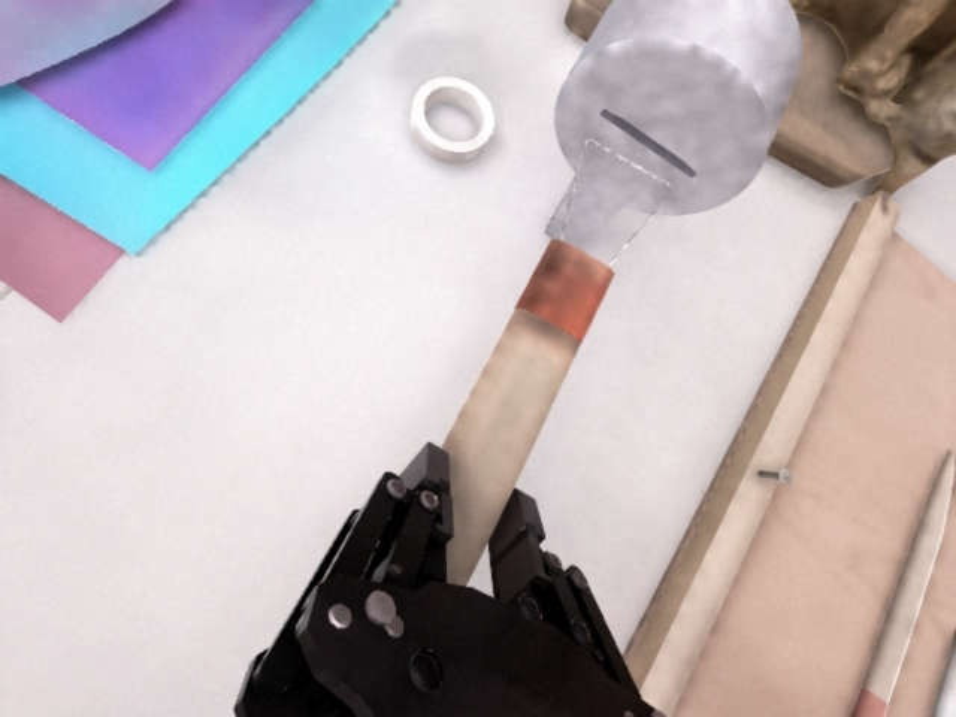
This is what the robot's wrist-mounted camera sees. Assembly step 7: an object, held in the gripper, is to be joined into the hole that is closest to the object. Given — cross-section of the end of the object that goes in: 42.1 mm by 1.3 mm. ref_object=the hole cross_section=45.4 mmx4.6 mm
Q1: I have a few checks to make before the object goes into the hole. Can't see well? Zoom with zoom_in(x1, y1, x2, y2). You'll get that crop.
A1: zoom_in(400, 40, 870, 510)
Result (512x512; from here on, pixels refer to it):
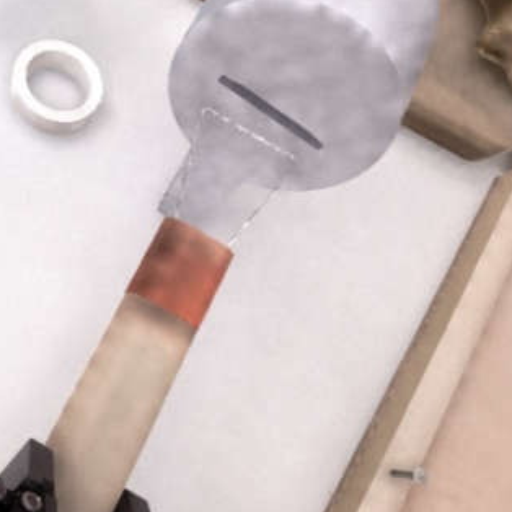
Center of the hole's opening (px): (272, 112)
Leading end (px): (252, 132)
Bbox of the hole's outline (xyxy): [219, 77, 322, 148]
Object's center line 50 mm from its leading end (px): (198, 239)
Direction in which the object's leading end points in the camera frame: [0.46, -0.85, 0.25]
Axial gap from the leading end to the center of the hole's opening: 2.7 mm
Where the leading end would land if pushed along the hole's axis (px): (255, 127)
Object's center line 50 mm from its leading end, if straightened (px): (199, 239)
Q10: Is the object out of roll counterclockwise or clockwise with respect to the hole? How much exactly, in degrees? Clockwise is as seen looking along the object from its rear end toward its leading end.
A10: Counterclockwise, 6°
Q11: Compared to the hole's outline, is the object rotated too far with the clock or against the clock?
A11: against
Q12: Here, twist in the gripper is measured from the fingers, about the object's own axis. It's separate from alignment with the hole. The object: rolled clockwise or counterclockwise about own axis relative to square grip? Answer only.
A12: Counterclockwise
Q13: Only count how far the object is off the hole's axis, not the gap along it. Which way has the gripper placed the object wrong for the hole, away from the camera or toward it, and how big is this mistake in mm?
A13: Away from the camera, 9.4 mm.
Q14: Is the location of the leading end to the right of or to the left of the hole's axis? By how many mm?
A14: Left, 3.3 mm
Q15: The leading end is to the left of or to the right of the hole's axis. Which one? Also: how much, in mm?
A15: Left, 3.3 mm
